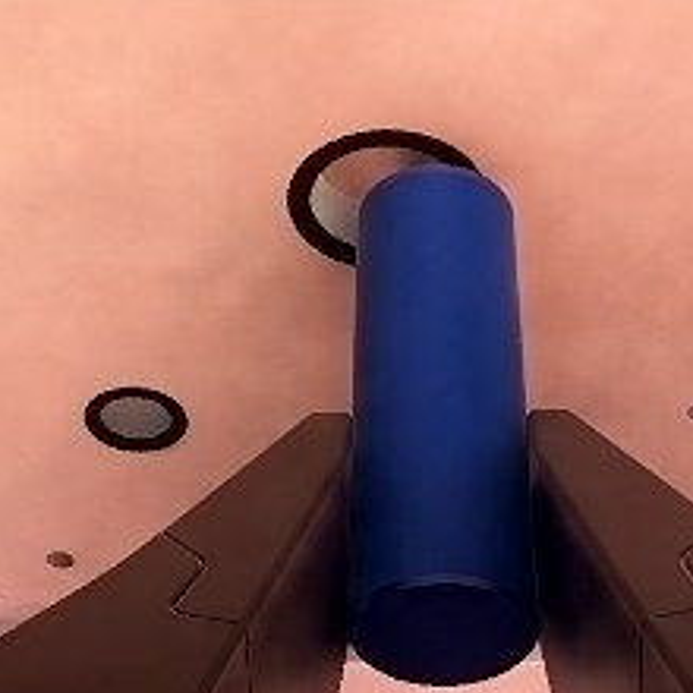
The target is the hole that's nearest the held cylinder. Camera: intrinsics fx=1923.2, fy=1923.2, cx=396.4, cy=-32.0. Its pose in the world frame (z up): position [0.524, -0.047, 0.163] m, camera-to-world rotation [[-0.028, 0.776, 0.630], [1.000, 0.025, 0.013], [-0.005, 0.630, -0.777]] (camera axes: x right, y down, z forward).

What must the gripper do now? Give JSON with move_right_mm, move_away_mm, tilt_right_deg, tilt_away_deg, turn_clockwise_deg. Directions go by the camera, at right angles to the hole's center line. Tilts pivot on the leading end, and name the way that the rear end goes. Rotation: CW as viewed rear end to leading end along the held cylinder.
{"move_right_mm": -5.1, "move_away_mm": 6.5, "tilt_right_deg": 0, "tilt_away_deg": 1, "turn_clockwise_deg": 0}

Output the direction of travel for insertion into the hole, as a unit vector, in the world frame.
[0.00, 0.00, -1.00]

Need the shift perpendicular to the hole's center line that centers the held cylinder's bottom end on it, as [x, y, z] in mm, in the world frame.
[6.7, -4.9, 0.0]

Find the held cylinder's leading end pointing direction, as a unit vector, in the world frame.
[0.01, 0.00, -1.00]
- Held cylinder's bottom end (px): [435, 217]
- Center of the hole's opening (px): [387, 202]
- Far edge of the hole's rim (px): [388, 256]
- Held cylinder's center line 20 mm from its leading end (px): [438, 368]
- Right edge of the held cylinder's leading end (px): [514, 217]
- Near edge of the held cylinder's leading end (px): [436, 161]
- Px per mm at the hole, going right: 9.1
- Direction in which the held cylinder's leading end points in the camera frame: [0.00, -0.62, 0.78]
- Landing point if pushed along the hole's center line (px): [434, 160]
